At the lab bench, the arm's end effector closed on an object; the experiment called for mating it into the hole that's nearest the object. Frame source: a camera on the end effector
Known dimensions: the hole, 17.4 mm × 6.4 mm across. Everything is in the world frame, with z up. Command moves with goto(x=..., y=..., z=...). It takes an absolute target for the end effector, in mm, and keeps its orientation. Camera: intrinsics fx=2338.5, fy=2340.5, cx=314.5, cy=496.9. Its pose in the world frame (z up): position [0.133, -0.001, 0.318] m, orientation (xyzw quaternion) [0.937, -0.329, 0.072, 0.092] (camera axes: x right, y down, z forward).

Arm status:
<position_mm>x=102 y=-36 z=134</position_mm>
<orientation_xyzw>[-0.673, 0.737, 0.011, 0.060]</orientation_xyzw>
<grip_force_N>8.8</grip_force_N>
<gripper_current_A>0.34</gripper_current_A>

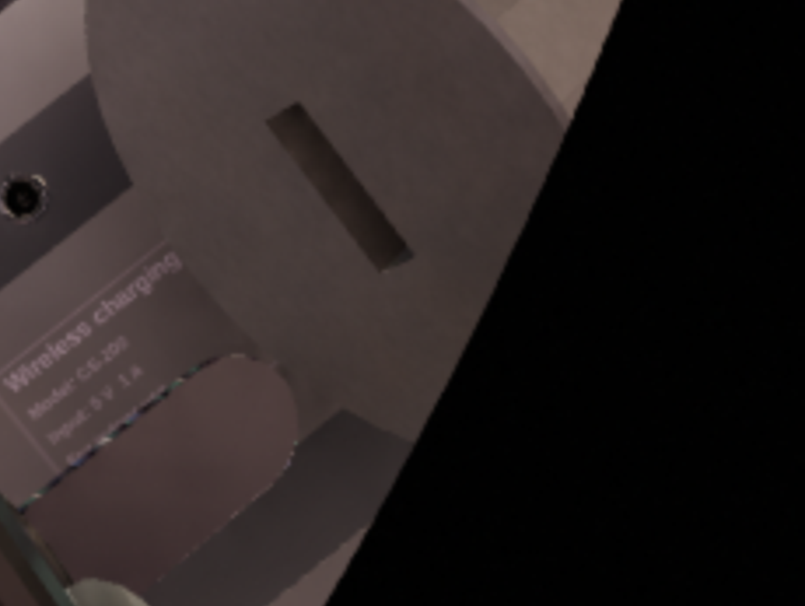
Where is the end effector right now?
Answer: x=102 y=-36 z=134
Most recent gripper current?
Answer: 0.34 A
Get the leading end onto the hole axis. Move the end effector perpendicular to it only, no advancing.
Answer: goto(x=103, y=-26, z=135)
